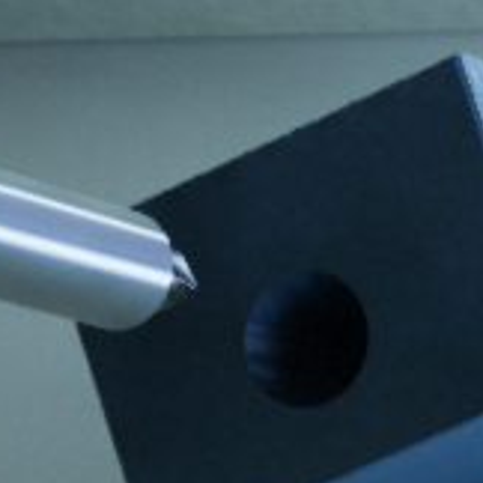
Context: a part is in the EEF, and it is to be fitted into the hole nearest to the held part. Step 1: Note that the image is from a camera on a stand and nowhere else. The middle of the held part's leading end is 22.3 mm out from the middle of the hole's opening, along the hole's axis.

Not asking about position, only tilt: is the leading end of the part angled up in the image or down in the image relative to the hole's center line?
Down

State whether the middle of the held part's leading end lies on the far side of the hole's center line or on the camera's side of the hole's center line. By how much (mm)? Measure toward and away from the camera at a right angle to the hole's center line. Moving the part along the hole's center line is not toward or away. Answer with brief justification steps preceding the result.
Leading end at (194, 291), hole at (305, 339)
Gap along the axis ≈ 22.3 mm
Pushed straight in, it lands at (311, 316)
Its miss has a component of 1.0 px towards the camera
Scale that way ≈ 9.96 px/mm
Offset = 1.0 / 9.96 = 0.1 mm
=> Camera's side, 0.1 mm

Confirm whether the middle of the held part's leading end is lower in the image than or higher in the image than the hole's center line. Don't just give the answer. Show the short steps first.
Leading end at (194, 291), hole at (305, 339)
Gap along the axis ≈ 22.3 mm
Pushed straight in, it lands at (311, 316)
Its miss has a component of 23.6 px up in the image
Scale that way ≈ 11.2 px/mm
Offset = 23.6 / 11.2 = 2.1 mm
=> Higher

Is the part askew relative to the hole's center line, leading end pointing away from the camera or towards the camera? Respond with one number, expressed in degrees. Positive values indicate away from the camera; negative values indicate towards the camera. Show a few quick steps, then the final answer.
If it were straight, the part would be seen about 29° from end-on
It's seen about 33° from end-on
Its tail end leans 33 - 29 = 4° away from the camera, so its leading end points towards the camera
=> -4

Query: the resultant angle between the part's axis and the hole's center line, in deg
5°
